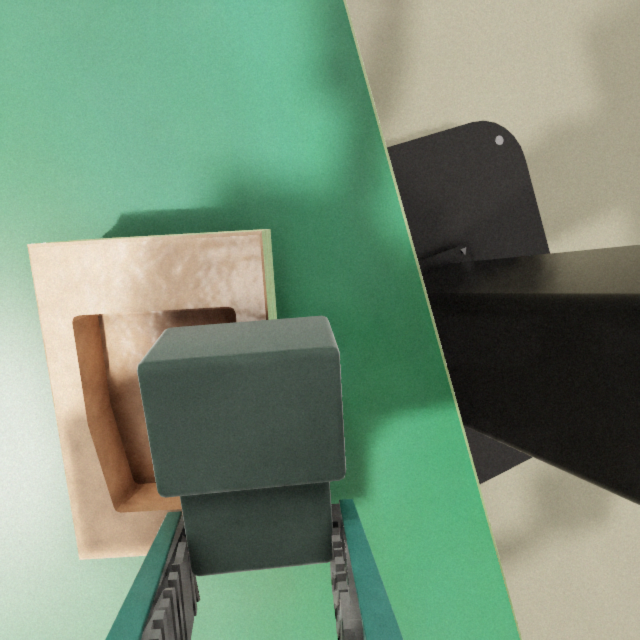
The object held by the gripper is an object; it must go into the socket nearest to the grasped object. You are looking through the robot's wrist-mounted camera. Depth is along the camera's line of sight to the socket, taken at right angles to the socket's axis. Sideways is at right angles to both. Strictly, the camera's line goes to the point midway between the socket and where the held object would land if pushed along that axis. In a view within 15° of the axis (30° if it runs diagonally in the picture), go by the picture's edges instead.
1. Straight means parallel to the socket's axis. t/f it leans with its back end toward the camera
false

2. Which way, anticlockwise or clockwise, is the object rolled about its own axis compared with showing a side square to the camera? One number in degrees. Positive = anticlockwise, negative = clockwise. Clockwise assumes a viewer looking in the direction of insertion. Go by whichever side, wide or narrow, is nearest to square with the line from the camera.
11

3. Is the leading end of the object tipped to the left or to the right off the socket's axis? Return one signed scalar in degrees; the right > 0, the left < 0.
-5

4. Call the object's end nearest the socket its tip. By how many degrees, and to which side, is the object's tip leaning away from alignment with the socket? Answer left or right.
5 degrees, left

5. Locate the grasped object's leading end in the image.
[257, 420]

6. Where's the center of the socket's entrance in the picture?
[165, 414]

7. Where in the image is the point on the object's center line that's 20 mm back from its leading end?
[253, 455]

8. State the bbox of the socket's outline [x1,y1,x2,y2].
[72, 307, 244, 511]

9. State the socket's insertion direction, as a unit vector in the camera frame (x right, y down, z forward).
[-0.02, -0.19, 0.98]

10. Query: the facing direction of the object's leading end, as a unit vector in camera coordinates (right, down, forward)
[-0.07, -0.26, 0.96]

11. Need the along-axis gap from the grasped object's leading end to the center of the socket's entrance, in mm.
5

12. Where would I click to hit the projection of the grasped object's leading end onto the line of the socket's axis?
[160, 420]

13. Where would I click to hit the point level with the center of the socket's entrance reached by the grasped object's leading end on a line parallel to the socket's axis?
[258, 414]
